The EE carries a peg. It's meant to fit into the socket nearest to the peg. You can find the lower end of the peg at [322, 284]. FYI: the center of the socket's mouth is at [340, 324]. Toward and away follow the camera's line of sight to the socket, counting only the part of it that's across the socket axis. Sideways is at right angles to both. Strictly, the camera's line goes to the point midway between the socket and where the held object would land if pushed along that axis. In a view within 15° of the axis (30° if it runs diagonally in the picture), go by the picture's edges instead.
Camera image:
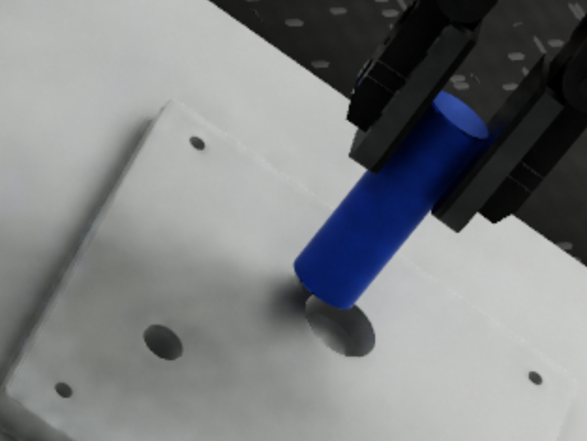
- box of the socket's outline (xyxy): [306, 292, 375, 356]
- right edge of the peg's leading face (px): [351, 308]
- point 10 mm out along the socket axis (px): [365, 296]
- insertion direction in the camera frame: [-0.55, 0.58, 0.60]
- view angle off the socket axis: 52 deg
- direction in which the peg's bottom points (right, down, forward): [-0.61, 0.71, 0.37]
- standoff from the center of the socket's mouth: 5.5 mm
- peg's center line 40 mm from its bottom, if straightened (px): [422, 167]
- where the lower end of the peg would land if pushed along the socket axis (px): [308, 300]
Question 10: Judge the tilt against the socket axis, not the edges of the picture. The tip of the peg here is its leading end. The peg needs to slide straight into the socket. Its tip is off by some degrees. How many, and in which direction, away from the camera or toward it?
15 degrees, toward the camera.
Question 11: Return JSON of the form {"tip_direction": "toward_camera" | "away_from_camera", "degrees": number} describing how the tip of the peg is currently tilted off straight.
{"tip_direction": "toward_camera", "degrees": 15}
